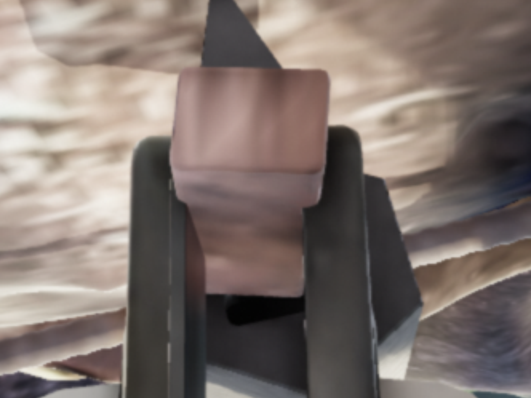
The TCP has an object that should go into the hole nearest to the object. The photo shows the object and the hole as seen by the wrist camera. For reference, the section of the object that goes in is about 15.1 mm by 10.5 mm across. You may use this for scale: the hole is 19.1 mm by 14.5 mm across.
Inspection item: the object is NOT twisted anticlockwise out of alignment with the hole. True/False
True

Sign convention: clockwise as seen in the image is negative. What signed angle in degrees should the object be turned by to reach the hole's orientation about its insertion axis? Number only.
15

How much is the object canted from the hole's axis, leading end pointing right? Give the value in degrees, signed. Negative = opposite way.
-1

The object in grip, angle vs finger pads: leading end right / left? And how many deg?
Left, 2°

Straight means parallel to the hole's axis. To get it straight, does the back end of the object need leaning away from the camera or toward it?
Away from the camera

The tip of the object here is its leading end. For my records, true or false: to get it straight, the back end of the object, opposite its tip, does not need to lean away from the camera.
False

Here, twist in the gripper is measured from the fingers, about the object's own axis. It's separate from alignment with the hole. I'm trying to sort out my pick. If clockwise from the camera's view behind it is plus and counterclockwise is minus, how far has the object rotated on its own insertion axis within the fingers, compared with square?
4°

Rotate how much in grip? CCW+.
+4°

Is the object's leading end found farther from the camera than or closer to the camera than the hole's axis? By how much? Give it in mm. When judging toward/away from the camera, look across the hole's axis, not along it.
0 mm

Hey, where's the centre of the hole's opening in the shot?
(287, 262)

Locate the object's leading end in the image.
(250, 260)

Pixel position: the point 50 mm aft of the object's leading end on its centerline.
(243, 128)

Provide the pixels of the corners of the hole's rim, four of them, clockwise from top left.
(207, 228), (341, 200), (369, 297), (229, 327)

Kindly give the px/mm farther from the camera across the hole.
7.0

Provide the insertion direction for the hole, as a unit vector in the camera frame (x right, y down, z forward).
[0.08, 0.52, 0.85]

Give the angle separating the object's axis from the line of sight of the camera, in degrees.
14°

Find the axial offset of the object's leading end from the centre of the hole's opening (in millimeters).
3 mm

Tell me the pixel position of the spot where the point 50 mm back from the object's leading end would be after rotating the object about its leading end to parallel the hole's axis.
(233, 67)

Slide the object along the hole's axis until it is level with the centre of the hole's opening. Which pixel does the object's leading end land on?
(251, 267)
